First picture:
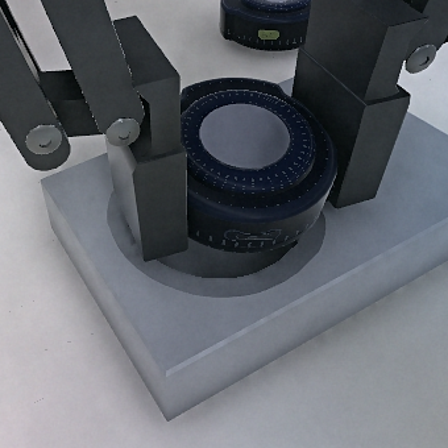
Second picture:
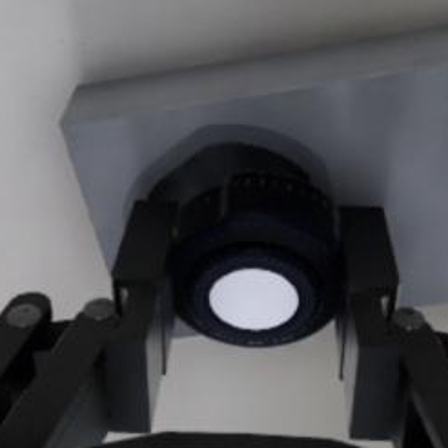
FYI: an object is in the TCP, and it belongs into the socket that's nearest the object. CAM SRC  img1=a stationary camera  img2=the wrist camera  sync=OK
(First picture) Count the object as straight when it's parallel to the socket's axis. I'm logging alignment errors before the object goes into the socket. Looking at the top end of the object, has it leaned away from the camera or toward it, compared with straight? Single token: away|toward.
toward
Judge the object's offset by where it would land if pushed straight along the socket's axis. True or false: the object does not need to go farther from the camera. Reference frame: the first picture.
True
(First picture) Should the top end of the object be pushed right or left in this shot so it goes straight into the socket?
Left.
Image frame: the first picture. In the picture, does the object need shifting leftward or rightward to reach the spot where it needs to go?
It needs shifting leftward.
